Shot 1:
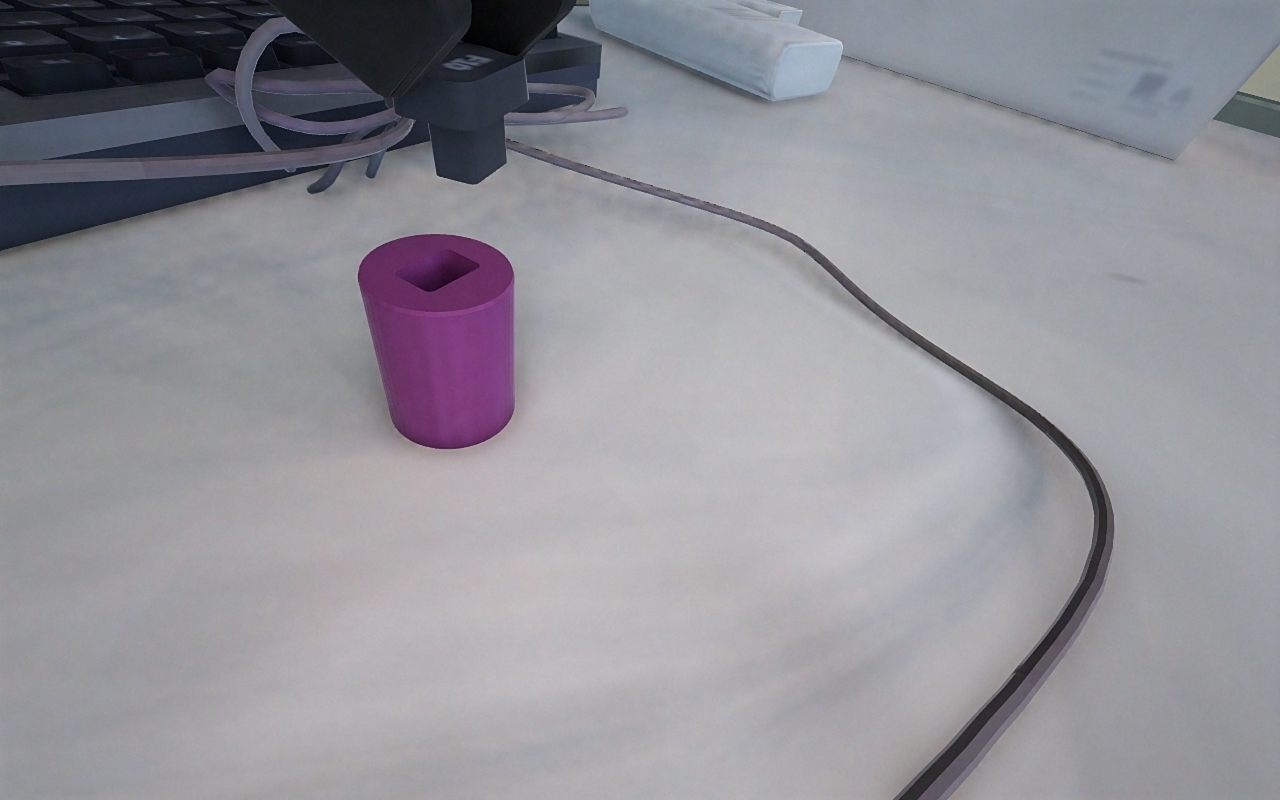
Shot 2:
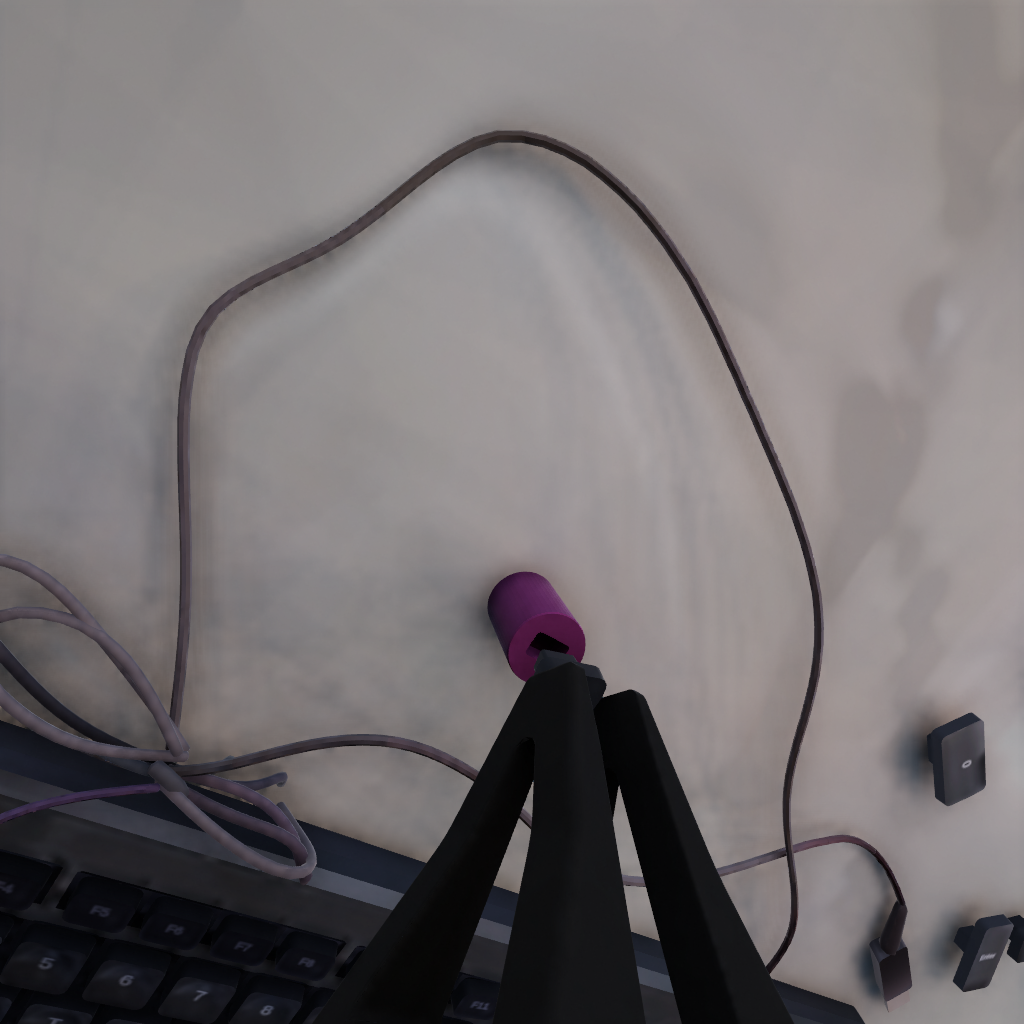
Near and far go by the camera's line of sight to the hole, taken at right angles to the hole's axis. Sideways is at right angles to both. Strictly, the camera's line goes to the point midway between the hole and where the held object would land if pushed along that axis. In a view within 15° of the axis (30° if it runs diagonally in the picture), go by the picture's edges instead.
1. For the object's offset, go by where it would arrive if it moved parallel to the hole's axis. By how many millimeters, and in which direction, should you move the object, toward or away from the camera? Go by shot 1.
1.4 mm toward the camera

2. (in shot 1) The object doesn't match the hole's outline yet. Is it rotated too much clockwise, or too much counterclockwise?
It's rotated too much counterclockwise.

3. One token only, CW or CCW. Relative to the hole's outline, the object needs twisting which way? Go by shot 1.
CW

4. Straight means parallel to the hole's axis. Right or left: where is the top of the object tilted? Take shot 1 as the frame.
left

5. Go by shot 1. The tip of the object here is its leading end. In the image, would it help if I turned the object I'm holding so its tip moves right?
No

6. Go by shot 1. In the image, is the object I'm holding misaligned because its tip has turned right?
Yes

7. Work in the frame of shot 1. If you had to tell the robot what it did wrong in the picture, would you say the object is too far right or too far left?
I'd say it's too far right.
